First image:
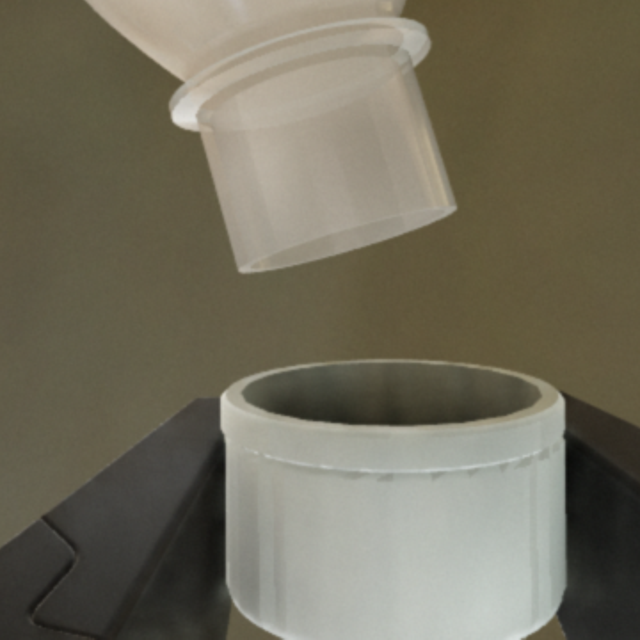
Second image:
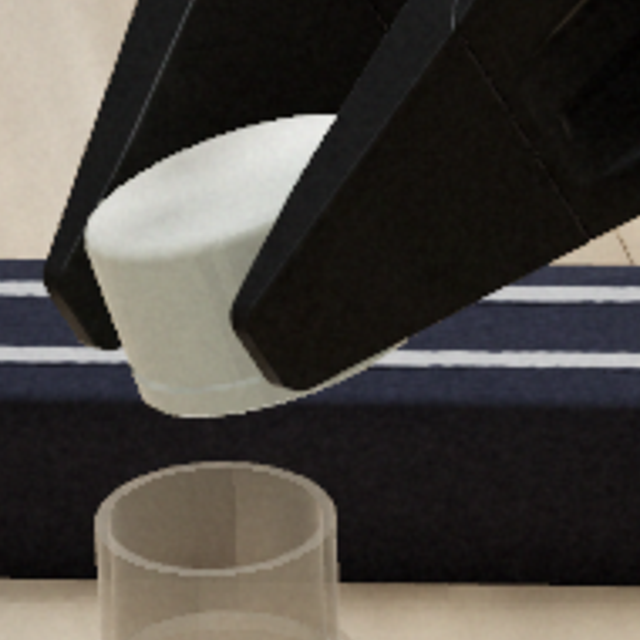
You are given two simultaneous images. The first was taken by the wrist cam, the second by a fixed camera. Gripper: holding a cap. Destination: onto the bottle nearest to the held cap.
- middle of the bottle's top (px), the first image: (347, 241)
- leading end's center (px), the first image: (389, 389)
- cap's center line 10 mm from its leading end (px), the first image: (390, 492)
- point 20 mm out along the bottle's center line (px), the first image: (399, 420)
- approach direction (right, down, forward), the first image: [-0.27, -0.95, 0.15]
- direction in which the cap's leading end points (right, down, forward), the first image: [-0.02, -1.00, -0.03]
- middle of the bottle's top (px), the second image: (215, 517)
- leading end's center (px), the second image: (290, 344)
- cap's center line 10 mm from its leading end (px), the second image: (258, 258)
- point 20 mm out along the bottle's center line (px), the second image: (208, 343)
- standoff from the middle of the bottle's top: 16.0 mm
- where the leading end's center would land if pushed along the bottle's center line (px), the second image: (294, 481)
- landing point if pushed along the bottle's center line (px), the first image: (342, 230)
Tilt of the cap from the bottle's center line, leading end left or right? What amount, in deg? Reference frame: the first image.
15° right
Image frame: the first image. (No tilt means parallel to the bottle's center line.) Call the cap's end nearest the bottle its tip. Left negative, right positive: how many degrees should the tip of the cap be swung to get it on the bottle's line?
-15°
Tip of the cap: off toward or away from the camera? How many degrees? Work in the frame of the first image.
Toward, 10°
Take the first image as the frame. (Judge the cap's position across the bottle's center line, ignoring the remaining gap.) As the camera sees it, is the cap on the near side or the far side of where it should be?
the near side
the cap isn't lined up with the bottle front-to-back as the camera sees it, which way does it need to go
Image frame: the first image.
back, away from the camera
